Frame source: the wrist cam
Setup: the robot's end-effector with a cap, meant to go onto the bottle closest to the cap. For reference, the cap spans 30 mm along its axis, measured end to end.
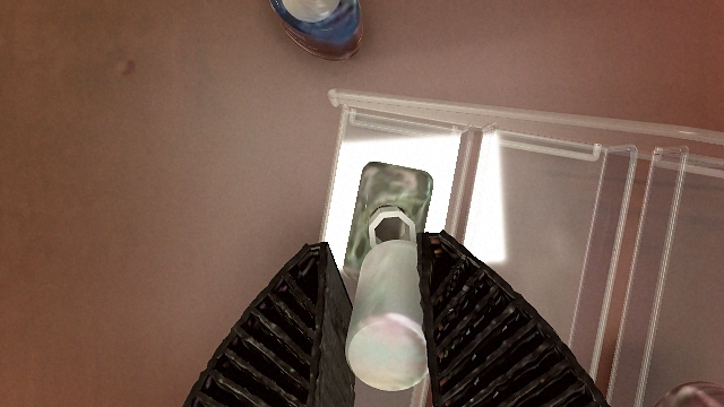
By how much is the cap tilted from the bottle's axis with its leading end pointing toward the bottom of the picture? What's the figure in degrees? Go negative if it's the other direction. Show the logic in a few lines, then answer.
Leading end at (399, 274)
30 mm back along its center line: (389, 356)
If it were straight, that would be at (406, 297)
The difference has a component of 62.0 px toward the bottom of the picture
At about 5.77 px/mm, that's 62.0 / 5.77 = 10.7 mm
Its back end leans asin(10.7 / 30) = 21° that way, so its leading end points toward the top of the picture
So: -21
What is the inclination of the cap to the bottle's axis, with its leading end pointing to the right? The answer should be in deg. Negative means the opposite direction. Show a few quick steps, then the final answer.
Leading end at (399, 274)
30 mm back along its center line: (389, 356)
If it were straight, that would be at (406, 297)
The difference has a component of 16.8 px to the left
At about 5.81 px/mm, that's 16.8 / 5.81 = 2.9 mm
Its back end leans asin(2.9 / 30) = 6° that way, so its leading end points to the right
So: 6
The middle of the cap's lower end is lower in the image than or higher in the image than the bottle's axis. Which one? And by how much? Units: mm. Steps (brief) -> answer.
Leading end at (399, 274), bottle at (392, 234)
Gap along the axis ≈ 30.7 mm
Pushed straight on, it lands at (393, 258)
Its miss has a component of 24.4 px toward the bottom of the picture
Scale that way ≈ 4.03 px/mm
Offset = 24.4 / 4.03 = 6.1 mm
So: Lower, 6.1 mm
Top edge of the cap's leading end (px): (398, 239)
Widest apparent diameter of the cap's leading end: 78 px
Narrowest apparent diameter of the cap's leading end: 68 px
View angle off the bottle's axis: 5 deg
